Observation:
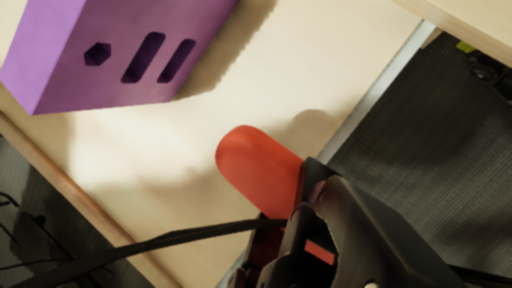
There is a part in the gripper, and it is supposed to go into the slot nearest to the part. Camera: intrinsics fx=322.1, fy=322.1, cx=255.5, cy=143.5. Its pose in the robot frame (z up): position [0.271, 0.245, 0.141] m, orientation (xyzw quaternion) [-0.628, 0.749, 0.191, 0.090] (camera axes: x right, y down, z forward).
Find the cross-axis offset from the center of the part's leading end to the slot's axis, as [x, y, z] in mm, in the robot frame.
[-0.2, 0.3, 0.1]
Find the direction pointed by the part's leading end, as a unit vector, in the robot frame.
[0.73, 0.68, 0.05]
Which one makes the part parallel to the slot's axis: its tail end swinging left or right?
left
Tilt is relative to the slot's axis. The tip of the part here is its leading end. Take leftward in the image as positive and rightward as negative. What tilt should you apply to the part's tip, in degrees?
-7°
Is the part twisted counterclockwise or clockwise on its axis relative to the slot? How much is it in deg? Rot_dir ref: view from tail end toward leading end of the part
21° counterclockwise
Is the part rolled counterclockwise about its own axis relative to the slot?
yes
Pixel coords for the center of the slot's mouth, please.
[143, 58]
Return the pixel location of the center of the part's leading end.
[223, 140]
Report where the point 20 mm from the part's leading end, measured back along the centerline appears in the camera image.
[250, 162]
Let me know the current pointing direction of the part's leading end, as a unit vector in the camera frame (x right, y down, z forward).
[-0.78, -0.61, 0.15]
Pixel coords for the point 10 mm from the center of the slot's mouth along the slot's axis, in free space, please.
[154, 70]
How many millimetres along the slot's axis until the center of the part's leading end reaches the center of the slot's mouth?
69.5 mm
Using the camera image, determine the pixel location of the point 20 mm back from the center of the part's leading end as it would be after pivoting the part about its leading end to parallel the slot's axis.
[247, 165]
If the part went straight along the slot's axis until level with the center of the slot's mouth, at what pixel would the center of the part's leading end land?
[143, 58]
